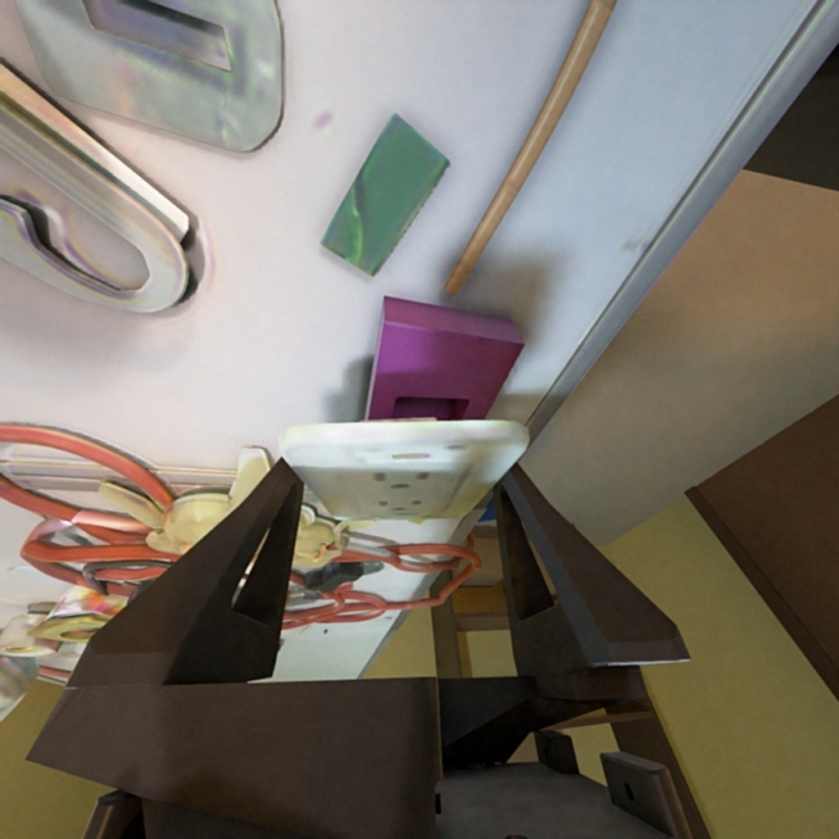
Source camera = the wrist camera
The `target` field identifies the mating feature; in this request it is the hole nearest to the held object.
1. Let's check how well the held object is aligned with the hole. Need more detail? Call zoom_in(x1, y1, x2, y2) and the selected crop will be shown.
zoom_in(320, 300, 550, 530)
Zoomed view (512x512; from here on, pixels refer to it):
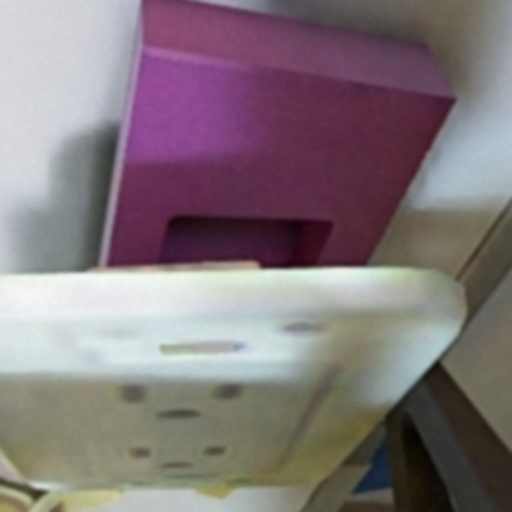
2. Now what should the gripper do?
Tilt the held object's rear end 5° to the right and 14° toward the viewer, pivoting on its leading end. Turn it 11° clockwise, as seen from its rear end. Move the held object 11 mm to the right and 7 mm away from the viewer. Then slide it straight in.
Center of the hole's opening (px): [219, 311]
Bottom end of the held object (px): [172, 327]
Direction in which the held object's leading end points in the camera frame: [0.00, -0.87, 0.49]
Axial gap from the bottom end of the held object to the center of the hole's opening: 10 mm
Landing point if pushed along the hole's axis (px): [171, 294]
